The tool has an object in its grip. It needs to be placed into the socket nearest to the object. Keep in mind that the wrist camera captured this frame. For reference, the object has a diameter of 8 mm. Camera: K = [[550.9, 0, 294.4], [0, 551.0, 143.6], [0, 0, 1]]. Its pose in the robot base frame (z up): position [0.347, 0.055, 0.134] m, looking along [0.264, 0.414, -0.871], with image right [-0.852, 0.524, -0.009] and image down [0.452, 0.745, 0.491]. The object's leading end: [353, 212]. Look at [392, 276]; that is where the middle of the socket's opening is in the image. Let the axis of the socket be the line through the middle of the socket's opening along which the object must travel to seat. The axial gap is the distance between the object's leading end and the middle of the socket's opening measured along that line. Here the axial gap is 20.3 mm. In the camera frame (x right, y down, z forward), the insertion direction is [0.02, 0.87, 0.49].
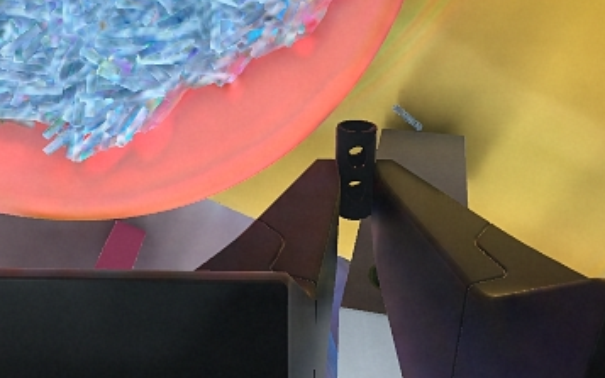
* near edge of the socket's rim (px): [391, 291]
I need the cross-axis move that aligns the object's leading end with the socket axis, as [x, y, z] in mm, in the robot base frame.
[-8.4, 4.9, -3.1]
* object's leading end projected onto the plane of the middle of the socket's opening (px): [350, 286]
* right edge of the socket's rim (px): [413, 278]
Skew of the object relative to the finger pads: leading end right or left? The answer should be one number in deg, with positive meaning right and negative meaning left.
0
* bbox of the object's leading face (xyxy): [333, 203, 372, 221]
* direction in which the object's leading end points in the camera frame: [0.00, 0.93, 0.36]
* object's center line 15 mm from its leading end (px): [356, 143]
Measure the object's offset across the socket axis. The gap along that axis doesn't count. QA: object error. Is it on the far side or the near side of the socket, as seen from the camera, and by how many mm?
Near side, 4.6 mm
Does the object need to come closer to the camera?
No.
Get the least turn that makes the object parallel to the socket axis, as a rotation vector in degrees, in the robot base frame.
[-7, 4, 1]
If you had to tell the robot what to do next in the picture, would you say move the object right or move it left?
I'd say move it right.
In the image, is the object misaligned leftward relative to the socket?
Yes
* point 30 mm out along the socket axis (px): [402, 162]
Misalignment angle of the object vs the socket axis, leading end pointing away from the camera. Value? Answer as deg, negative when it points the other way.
-9
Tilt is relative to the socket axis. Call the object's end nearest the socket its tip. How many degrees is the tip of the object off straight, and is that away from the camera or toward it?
9°, toward the camera
